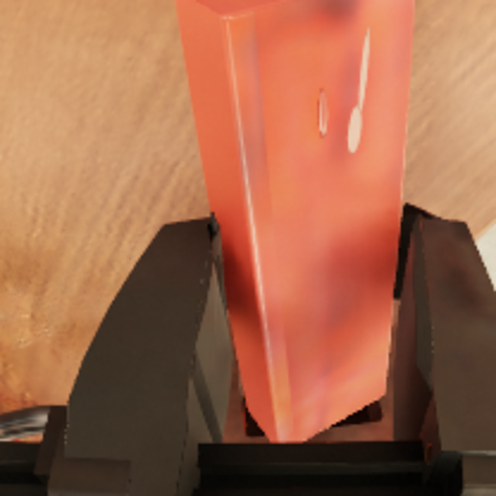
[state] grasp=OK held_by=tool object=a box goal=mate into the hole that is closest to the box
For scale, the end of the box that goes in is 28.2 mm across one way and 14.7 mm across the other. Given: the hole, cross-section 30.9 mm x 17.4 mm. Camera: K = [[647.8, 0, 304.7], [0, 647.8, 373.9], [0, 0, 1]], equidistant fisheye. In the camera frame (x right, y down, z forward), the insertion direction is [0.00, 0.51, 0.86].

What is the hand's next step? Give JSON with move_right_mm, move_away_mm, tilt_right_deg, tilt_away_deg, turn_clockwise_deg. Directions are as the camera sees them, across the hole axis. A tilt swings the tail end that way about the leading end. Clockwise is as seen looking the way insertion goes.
{"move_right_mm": -1.6, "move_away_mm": 2.7, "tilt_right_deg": 0, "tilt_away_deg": -7, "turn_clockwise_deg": 25}
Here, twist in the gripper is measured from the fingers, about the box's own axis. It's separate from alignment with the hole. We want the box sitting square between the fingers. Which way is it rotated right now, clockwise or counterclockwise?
Right now it's rotated counterclockwise, by 32.5°.
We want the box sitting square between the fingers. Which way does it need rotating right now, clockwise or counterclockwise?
It needs rotating clockwise, by 32.5°.
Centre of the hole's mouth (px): (309, 395)
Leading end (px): (316, 403)
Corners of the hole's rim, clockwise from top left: (238, 370), (369, 355), (383, 420), (244, 438)
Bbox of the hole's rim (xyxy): [238, 355, 383, 438]
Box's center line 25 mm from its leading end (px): (317, 328)
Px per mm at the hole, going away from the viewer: 3.9
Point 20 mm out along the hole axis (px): (309, 346)
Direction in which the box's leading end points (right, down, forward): [0.01, 0.61, 0.80]
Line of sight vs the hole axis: 28.9°
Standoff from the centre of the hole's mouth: 1.4 mm
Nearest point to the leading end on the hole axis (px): (309, 392)
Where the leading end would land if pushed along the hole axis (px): (316, 405)
